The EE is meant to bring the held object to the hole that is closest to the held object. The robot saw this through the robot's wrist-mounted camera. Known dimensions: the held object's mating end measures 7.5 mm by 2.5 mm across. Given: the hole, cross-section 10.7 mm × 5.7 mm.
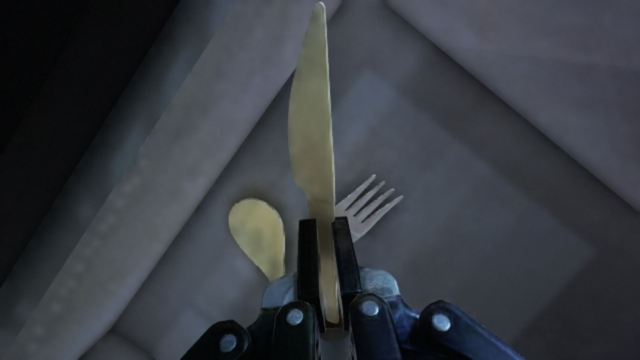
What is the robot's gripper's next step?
Roll the held object 19 degrees counterclockwise, as seen from its rear end. Then slide it straight in.

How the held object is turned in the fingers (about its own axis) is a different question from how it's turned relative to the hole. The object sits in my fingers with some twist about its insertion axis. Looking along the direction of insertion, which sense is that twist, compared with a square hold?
Clockwise

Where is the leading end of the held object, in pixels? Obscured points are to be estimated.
(332, 320)

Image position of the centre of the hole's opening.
(332, 322)

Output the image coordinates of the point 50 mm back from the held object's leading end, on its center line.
(326, 259)

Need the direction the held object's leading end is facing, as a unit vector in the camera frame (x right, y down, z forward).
[0.07, 0.81, 0.59]

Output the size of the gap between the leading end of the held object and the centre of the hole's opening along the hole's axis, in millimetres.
2 mm

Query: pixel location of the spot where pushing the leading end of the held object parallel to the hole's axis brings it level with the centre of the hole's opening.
(332, 322)
